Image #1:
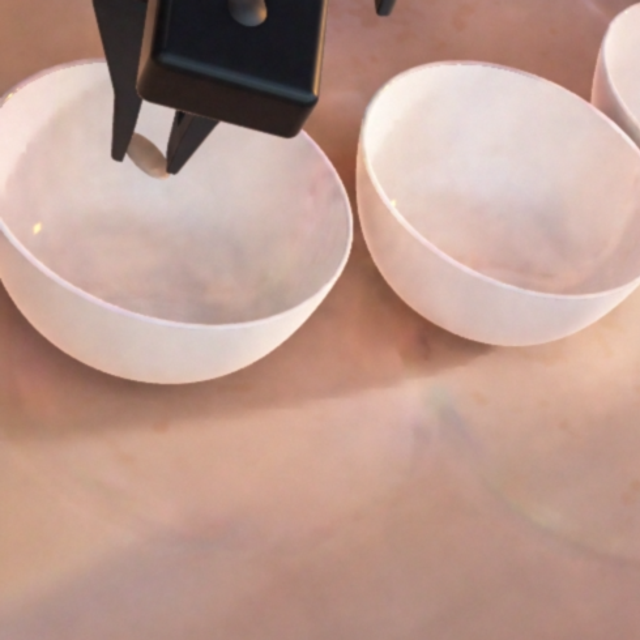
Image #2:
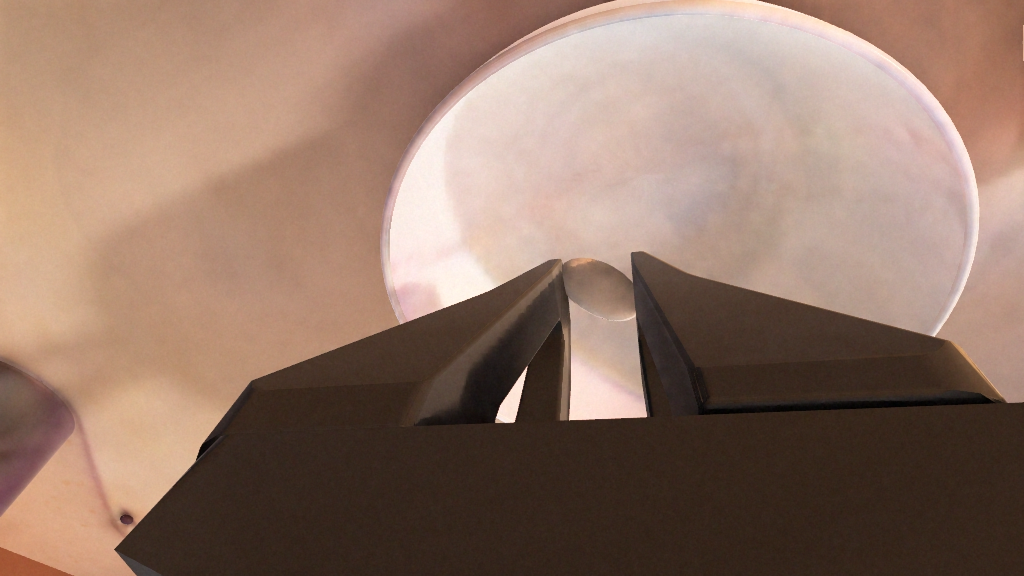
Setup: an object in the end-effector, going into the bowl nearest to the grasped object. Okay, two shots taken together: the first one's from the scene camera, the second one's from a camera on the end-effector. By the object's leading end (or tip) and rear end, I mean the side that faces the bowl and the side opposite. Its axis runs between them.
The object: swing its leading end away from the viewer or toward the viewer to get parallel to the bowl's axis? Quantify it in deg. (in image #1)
1.4° away
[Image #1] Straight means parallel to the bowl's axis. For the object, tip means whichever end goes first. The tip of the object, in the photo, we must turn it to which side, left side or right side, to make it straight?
right
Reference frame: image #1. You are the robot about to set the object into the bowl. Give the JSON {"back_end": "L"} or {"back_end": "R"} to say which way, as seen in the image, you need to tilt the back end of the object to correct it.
{"back_end": "L"}
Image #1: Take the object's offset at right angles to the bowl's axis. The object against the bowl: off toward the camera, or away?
away
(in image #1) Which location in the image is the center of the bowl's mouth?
x=172, y=187
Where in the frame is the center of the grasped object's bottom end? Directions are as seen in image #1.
x=144, y=158
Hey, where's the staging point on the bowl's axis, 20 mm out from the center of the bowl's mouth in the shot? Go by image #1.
x=185, y=142
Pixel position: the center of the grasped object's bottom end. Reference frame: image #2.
x=600, y=287
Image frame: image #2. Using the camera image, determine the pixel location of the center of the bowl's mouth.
x=649, y=299
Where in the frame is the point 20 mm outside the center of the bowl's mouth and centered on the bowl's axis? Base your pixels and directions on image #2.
x=653, y=369
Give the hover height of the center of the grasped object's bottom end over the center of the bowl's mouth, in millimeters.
3.3
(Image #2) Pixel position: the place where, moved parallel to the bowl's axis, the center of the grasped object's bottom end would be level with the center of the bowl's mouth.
x=600, y=277
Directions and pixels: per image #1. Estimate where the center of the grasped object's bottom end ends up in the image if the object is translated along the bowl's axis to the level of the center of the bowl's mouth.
x=142, y=165
